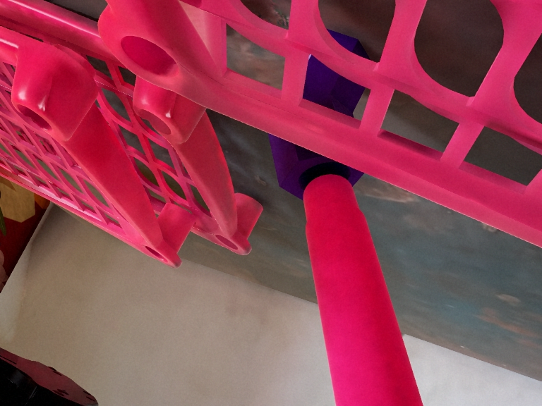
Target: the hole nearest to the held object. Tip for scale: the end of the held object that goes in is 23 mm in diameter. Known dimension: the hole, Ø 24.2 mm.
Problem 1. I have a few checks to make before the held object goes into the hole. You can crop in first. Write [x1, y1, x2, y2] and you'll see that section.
[180, 60, 480, 360]
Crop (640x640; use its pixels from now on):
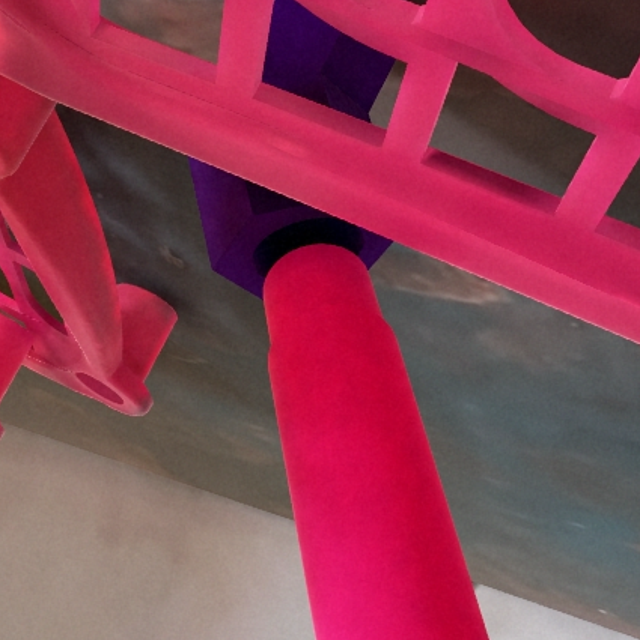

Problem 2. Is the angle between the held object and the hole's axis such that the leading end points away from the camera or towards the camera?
Away

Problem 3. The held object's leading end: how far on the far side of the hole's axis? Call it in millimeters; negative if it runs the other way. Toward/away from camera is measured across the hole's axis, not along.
3.1

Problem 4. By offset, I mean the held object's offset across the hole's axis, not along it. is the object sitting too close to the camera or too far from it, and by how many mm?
too far from the camera, 3.1 mm

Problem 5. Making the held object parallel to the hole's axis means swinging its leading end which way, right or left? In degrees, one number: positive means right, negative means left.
0

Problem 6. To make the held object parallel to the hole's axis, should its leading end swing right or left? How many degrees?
0°

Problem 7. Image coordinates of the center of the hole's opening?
(308, 251)

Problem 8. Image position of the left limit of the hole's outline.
(252, 265)

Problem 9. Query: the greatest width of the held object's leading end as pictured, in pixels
108

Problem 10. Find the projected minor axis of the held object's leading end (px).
87

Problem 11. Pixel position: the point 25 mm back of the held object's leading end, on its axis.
(333, 358)

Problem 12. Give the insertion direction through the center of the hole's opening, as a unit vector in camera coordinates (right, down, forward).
[-0.17, -0.84, 0.51]

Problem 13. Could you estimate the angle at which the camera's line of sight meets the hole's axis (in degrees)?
58

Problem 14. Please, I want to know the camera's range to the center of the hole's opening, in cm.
28.9 cm

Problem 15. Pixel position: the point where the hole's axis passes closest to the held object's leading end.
(315, 279)

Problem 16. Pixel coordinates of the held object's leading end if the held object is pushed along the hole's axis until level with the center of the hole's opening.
(308, 259)

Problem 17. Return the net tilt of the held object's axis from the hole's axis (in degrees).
24
